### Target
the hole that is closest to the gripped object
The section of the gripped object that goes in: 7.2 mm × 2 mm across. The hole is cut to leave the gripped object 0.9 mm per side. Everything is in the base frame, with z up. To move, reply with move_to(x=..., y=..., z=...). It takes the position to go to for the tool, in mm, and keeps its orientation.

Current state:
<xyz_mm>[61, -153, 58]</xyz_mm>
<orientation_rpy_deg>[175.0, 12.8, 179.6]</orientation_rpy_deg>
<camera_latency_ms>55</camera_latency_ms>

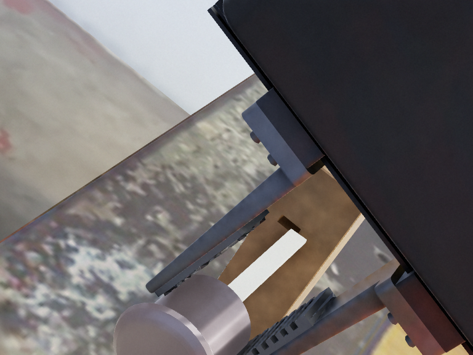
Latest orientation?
[175.0, 12.8, 179.6]
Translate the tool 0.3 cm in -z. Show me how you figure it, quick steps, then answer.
Now at [61, -153, 58]
Move by [0, 0, -3]
x: 61 + 0 = 61
y: -153 + 0 = -153
z: 58 - 3 = 55
Answer: move_to(x=61, y=-153, z=55)
